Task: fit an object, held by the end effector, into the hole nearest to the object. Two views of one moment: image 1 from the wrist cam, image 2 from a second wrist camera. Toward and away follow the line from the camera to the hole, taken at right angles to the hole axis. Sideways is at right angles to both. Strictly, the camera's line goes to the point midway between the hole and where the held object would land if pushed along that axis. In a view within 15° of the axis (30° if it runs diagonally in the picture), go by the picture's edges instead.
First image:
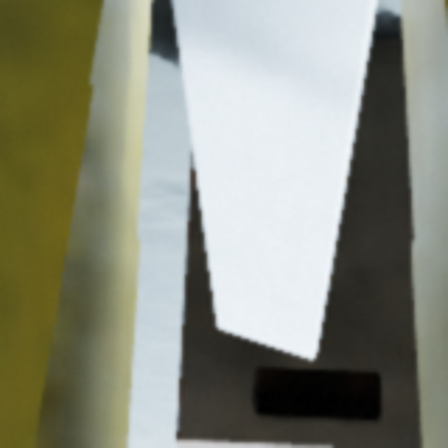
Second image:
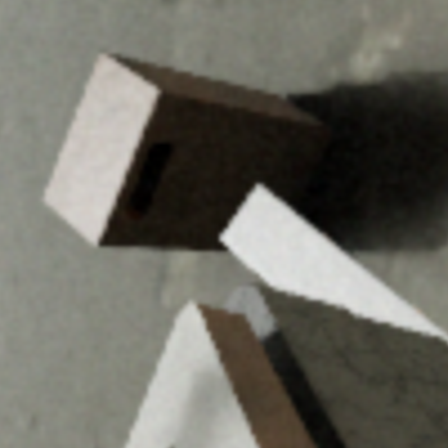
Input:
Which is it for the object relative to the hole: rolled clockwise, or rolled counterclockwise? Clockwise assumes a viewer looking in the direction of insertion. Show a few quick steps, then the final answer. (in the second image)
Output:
Across its leading end, its midline runs from (222, 240) to (261, 184)
Matched to the hole, that would run from (228, 242) to (255, 182)
So it's rolled about 15° clockwise
Answer: clockwise
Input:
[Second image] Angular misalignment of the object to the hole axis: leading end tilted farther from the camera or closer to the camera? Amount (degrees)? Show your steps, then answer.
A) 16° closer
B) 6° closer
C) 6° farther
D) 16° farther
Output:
Leading end at (241, 212)
20 mm back along its center line: (300, 262)
If it were straight, that would be at (308, 260)
The difference has a component of 5.4 px closer to the camera
At about 2.7 px/mm, that's 5.4 / 2.7 = 2.0 mm
Its back end leans asin(2.0 / 20) = 6° that way, so its leading end points farther from the camera
Answer: C
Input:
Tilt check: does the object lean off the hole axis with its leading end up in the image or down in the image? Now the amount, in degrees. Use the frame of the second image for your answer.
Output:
up, 4°
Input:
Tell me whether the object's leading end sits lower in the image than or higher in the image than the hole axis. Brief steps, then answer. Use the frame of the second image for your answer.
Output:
Leading end at (241, 212), hole at (148, 181)
Gap along the axis ≈ 27.9 mm
Pushed straight in, it lands at (160, 153)
Its miss has a component of 29.2 px up in the image
Scale that way ≈ 4.48 px/mm
Offset = 29.2 / 4.48 = 6.5 mm
Answer: higher
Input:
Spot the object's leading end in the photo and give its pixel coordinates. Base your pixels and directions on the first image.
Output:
(267, 337)
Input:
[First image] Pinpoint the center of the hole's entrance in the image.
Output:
(317, 393)
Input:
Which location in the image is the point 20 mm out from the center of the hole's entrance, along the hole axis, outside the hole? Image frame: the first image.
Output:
(316, 357)
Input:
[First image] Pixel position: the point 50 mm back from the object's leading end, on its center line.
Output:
(267, 268)
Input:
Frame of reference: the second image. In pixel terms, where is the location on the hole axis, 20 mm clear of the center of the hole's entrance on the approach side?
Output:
(204, 223)
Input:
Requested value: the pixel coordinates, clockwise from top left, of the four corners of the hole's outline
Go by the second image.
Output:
(153, 140), (175, 144), (143, 219), (122, 218)
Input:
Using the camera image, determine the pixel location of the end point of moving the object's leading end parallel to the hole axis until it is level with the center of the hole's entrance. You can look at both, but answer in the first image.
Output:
(271, 389)
